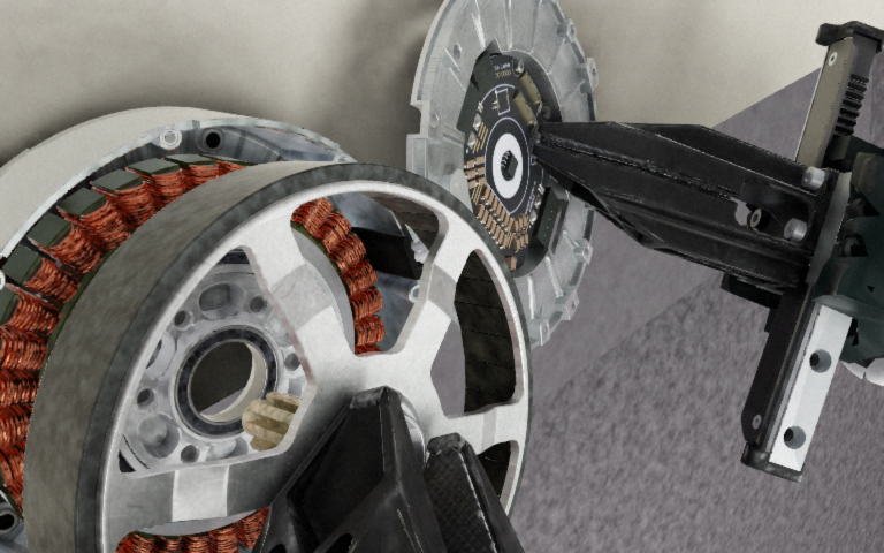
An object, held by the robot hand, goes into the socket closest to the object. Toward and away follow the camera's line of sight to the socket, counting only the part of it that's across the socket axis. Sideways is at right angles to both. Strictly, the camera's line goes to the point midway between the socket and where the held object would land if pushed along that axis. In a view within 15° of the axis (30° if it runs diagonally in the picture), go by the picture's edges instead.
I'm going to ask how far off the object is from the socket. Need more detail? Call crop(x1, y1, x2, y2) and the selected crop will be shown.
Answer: crop(100, 283, 370, 553)
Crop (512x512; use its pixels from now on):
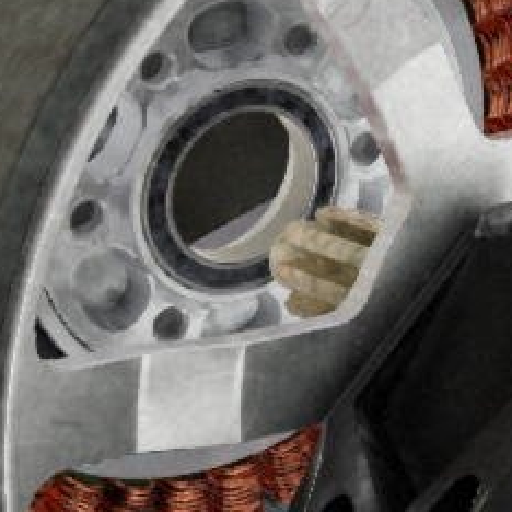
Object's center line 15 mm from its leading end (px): (405, 292)
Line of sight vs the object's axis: 38 degrees
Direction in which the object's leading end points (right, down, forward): [-0.73, -0.10, 0.67]
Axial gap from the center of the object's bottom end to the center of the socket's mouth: 14 mm
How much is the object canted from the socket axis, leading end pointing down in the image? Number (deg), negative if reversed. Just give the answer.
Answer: +8
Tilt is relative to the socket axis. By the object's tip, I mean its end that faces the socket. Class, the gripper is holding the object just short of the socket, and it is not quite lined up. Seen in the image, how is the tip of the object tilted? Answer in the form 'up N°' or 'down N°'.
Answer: down 8°
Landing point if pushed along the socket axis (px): (219, 205)
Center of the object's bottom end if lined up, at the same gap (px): (325, 234)
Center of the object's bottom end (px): (297, 254)
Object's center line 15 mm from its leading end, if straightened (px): (393, 313)
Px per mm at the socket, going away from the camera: 8.7
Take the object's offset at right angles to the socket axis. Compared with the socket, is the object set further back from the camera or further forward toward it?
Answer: Further forward
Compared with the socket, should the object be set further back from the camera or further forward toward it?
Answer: Further back
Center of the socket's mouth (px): (245, 187)
